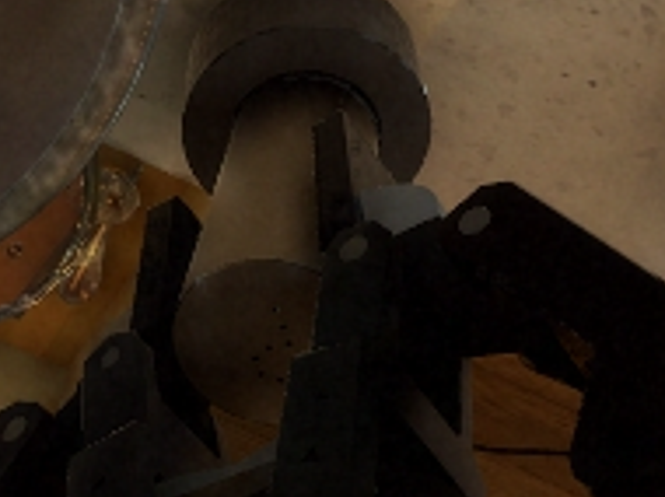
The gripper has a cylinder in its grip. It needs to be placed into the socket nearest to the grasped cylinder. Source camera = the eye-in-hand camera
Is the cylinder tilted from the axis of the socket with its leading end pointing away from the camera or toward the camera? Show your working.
Leading end at (304, 141)
50 mm back along its center line: (288, 252)
If it were straight, that would be at (314, 287)
The difference has a component of 33.3 px toward the camera
At about 4.16 px/mm, that's 33.3 / 4.16 = 8.0 mm
Its rear end leans asin(8.0 / 50) = 9° that way, so its leading end points away from the camera
=> Away
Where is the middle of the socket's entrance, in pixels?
(305, 135)
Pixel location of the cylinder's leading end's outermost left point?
(232, 143)
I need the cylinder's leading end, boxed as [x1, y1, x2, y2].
[232, 73, 379, 206]
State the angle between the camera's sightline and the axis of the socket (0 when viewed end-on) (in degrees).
33 deg
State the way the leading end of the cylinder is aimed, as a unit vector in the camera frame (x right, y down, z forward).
[0.17, -0.41, 0.89]
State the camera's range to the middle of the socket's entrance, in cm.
25.7 cm
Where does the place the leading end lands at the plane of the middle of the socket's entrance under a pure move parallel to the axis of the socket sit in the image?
(304, 130)
